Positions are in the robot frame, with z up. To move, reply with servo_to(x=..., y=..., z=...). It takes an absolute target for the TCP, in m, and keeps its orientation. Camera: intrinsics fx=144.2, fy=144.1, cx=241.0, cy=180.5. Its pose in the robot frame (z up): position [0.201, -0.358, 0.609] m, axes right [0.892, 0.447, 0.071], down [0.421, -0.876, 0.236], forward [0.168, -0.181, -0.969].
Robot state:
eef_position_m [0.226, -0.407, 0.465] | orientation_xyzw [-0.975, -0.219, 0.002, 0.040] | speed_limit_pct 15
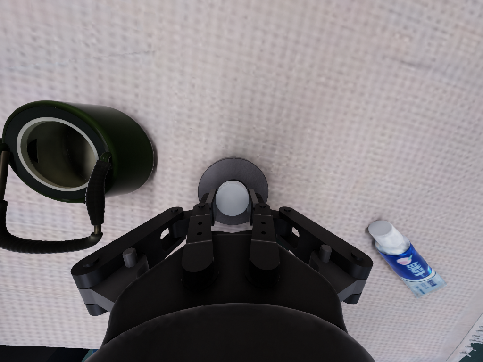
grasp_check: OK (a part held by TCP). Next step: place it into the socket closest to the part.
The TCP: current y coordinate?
-0.407
